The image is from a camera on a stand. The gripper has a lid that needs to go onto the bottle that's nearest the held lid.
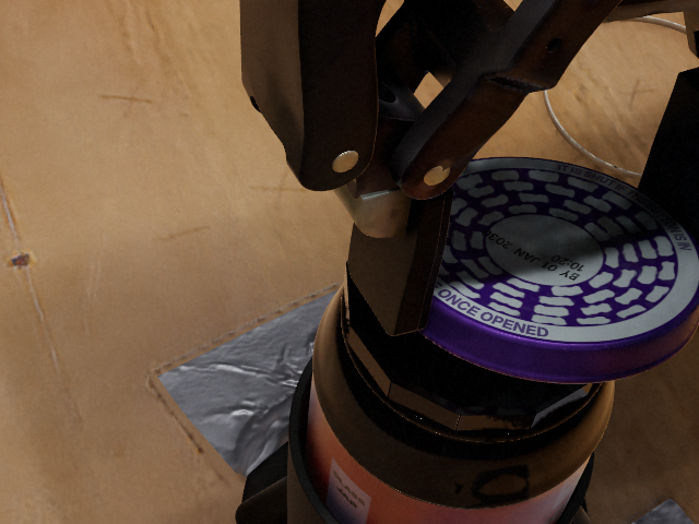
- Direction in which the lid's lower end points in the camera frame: [-0.08, 0.80, 0.60]
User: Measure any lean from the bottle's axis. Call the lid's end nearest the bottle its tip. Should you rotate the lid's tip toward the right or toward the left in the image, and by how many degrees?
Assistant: Toward the left, 5°
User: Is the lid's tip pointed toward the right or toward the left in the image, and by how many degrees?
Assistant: Toward the right, 5°
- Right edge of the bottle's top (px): (618, 336)
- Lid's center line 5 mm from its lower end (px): (542, 257)
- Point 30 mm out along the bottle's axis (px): (506, 213)
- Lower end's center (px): (538, 276)
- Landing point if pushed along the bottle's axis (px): (528, 305)
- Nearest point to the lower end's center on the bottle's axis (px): (491, 263)
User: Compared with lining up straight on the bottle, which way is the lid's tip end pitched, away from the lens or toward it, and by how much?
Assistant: Toward the lens, 20°
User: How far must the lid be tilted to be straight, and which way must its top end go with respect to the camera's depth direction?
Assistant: 20 degrees, top end toward the camera
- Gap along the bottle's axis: 11.7 mm
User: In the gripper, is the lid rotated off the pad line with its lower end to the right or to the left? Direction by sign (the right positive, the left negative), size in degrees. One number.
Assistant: 0
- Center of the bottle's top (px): (482, 292)
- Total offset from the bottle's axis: 10.1 mm
